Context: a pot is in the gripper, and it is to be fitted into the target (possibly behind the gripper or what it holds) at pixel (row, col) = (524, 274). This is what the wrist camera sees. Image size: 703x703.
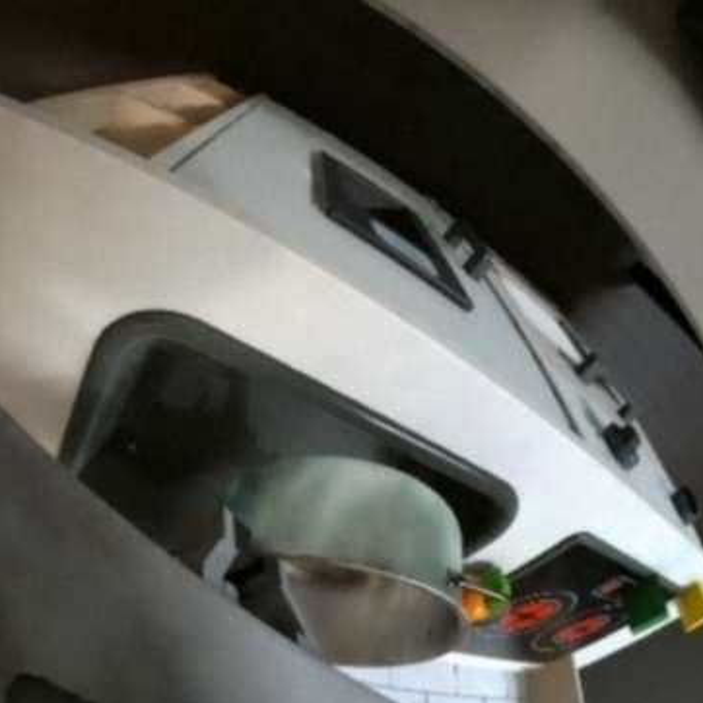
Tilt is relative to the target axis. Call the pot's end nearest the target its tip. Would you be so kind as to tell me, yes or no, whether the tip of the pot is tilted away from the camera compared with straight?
No
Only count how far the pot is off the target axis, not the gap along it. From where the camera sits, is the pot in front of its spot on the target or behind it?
in front
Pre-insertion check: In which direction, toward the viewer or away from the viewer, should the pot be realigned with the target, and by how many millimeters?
Away from the viewer, 31 mm
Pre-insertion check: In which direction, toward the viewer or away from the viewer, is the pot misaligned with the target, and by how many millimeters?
Toward the viewer, 31 mm
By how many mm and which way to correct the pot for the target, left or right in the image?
33 mm left
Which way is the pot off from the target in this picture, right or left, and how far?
Right, 33 mm
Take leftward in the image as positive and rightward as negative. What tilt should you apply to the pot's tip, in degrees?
9°
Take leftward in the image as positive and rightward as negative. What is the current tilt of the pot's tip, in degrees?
-9°
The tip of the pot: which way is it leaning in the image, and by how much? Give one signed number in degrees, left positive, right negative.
-9°
